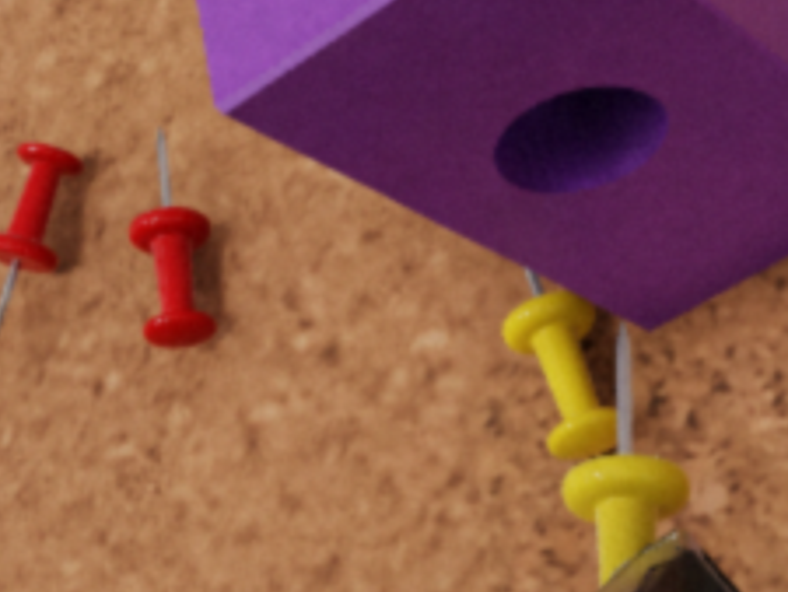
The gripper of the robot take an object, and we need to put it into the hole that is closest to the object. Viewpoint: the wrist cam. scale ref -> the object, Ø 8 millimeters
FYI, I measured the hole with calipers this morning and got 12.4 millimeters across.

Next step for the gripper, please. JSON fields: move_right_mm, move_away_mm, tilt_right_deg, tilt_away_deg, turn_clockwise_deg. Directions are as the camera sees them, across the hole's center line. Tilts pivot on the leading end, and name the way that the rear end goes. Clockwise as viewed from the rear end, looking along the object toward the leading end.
{"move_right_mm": 0.6, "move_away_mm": -0.1, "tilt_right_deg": 13, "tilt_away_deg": 2, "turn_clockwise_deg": 0}
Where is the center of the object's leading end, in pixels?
x=622, y=320
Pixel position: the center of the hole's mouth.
x=581, y=141
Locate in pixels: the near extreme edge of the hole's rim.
x=568, y=91
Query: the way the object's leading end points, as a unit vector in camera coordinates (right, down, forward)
[-0.02, -0.86, 0.51]
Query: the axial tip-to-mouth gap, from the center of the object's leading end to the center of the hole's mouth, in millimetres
14.2 mm
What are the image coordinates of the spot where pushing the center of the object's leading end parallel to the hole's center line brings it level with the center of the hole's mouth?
x=573, y=145
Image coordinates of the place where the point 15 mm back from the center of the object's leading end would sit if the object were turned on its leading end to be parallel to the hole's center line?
x=680, y=528
